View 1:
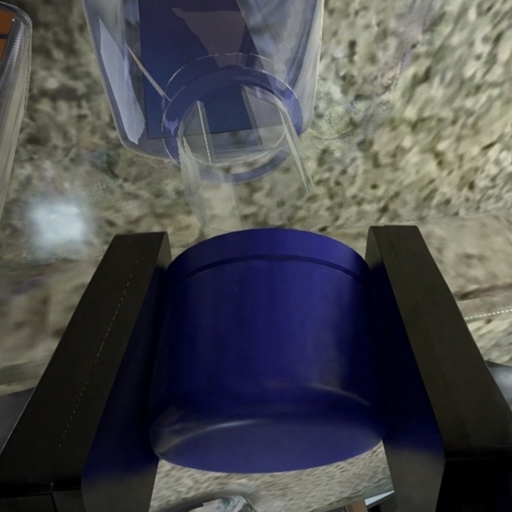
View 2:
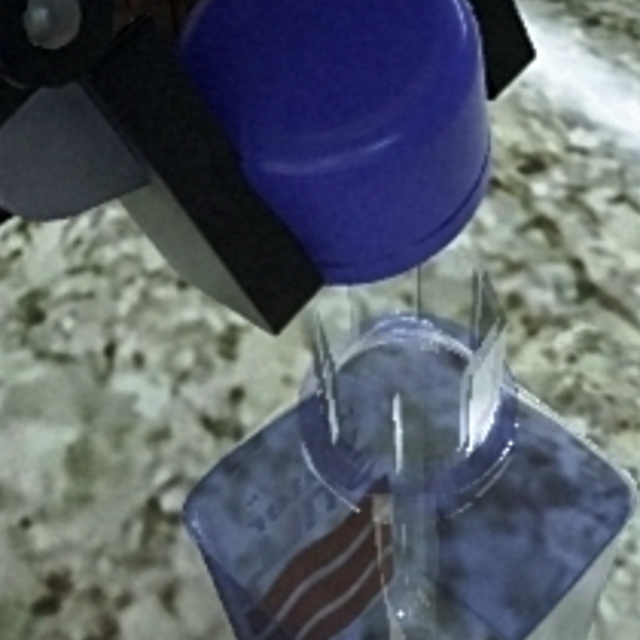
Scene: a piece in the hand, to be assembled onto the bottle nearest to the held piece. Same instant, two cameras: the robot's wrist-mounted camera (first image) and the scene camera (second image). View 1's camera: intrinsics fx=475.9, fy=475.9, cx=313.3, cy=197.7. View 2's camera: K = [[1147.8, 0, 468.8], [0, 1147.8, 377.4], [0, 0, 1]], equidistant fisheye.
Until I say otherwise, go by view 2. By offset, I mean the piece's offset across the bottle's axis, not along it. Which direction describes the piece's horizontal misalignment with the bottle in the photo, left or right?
Left
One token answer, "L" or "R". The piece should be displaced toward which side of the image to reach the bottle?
R
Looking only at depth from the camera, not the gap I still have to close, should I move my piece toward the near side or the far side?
Toward the near side.
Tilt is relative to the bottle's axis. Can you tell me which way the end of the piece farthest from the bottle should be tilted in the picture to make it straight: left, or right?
Right
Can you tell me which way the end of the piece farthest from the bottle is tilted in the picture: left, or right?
Left
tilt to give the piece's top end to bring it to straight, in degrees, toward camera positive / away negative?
-11°
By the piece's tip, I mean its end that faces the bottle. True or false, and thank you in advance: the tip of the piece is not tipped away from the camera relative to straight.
False
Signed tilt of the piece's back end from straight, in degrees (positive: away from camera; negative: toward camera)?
-11°
